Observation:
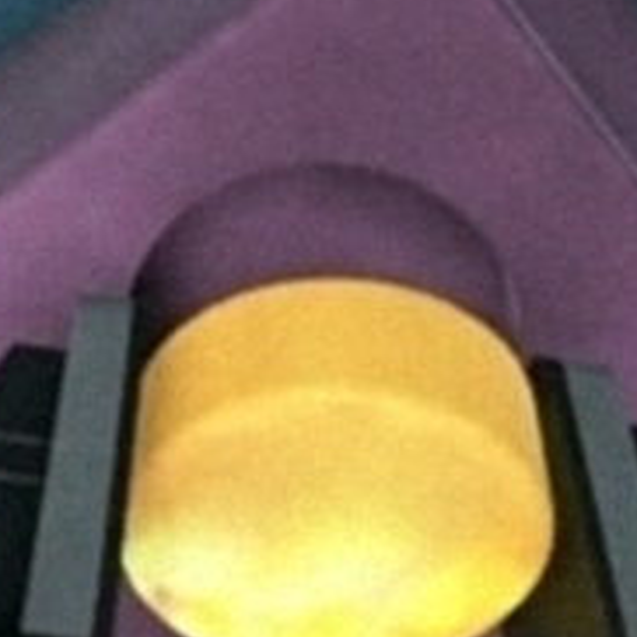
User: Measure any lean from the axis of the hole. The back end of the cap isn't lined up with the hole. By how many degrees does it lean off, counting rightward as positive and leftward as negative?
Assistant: -1.9°

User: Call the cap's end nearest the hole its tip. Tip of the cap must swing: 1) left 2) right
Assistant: 1

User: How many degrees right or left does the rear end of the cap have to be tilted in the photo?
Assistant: 1.9° right.

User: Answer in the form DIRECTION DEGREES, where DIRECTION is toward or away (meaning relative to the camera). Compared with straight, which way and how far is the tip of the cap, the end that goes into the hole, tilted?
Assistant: toward 14.3

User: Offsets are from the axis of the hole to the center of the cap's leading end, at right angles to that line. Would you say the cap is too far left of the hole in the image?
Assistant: No

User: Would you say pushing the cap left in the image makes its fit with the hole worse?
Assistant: No

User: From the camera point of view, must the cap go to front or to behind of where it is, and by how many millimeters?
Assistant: To behind, 4.0 mm

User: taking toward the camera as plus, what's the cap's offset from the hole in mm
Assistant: +4.0 mm
